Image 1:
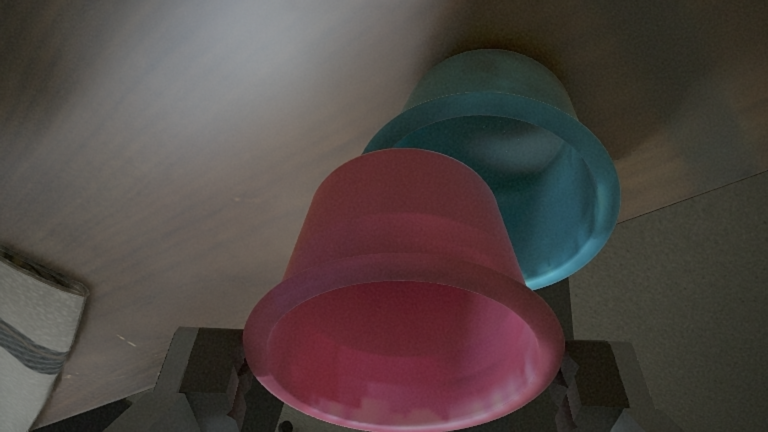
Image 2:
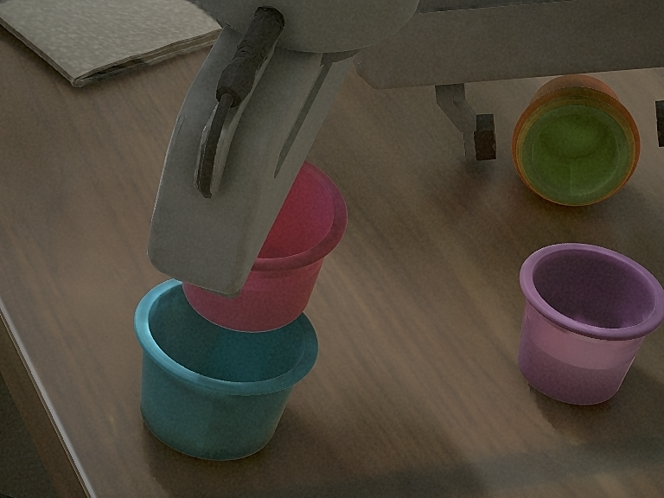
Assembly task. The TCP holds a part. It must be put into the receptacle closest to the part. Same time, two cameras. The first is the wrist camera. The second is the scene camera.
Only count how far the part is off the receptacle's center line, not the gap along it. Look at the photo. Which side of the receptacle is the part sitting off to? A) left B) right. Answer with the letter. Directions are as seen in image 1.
A
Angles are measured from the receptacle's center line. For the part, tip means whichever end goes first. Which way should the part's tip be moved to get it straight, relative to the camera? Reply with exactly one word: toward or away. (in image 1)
away
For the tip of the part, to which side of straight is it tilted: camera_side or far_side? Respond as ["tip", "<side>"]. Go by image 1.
["tip", "camera_side"]
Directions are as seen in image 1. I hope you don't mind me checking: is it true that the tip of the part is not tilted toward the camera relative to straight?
No
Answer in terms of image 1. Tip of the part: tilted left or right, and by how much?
Left by 8°
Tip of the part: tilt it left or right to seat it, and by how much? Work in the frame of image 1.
Right by 8°
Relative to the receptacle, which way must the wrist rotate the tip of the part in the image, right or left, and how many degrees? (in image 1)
Right, 8 degrees
